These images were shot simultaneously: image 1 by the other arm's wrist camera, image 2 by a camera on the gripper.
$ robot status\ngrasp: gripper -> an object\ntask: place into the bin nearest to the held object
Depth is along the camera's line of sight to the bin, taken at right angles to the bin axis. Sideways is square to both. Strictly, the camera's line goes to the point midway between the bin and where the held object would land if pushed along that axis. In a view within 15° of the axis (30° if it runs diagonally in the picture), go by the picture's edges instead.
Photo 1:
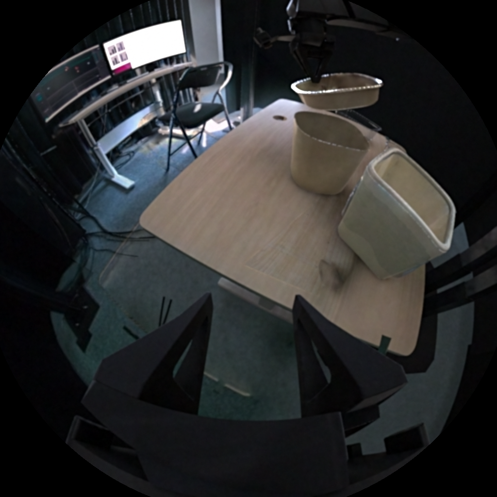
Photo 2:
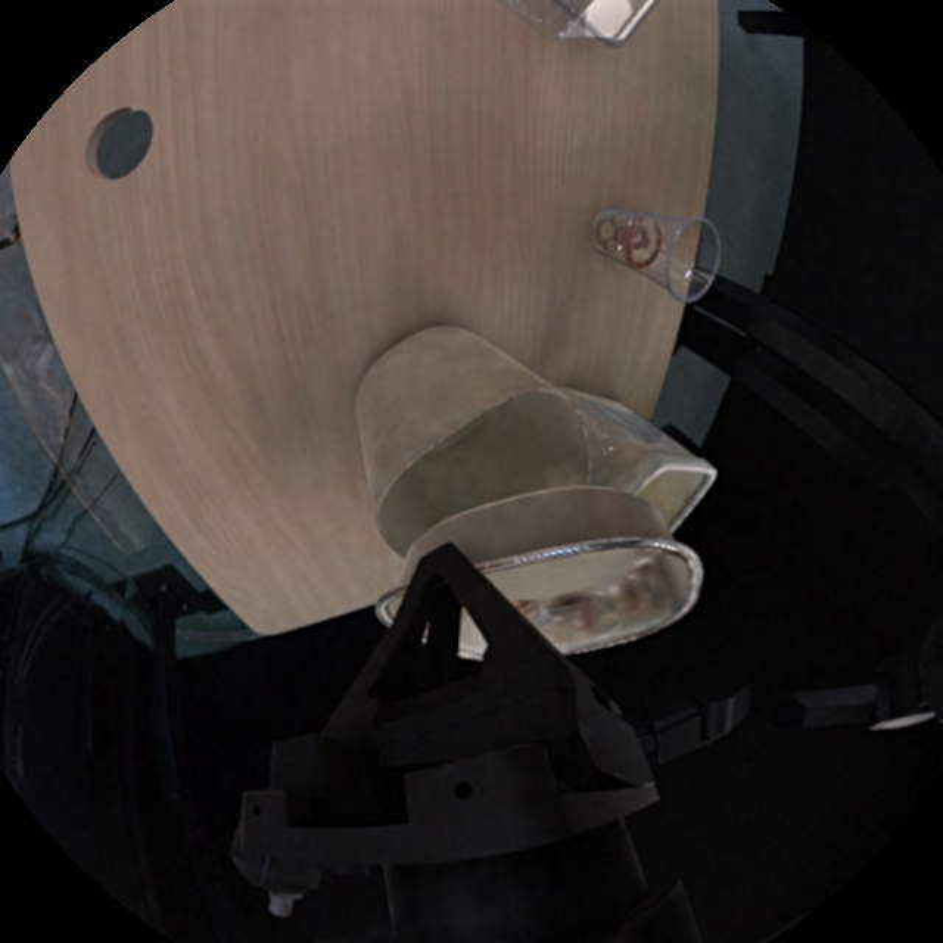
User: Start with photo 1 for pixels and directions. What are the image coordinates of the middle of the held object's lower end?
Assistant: (338, 98)
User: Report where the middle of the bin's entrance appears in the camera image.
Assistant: (332, 127)
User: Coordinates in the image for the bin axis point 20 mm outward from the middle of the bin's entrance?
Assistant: (335, 118)
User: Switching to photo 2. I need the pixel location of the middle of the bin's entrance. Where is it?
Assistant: (498, 500)
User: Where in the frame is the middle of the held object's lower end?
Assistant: (543, 561)
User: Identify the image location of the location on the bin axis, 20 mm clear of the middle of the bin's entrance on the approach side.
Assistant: (514, 522)
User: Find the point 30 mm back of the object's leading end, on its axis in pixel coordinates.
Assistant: (549, 614)
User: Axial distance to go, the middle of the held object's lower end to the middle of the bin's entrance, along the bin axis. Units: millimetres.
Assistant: 58.4 mm
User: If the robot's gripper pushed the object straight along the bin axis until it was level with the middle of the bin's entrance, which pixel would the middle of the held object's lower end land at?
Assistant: (494, 489)
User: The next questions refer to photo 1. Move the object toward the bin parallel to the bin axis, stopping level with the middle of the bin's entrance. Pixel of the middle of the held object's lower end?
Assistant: (331, 124)
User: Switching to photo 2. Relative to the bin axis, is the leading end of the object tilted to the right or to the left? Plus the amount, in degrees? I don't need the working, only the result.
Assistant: Right, 25°
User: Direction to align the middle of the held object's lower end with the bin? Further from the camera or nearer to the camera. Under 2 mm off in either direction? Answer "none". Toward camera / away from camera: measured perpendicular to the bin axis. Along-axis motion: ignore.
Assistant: Further
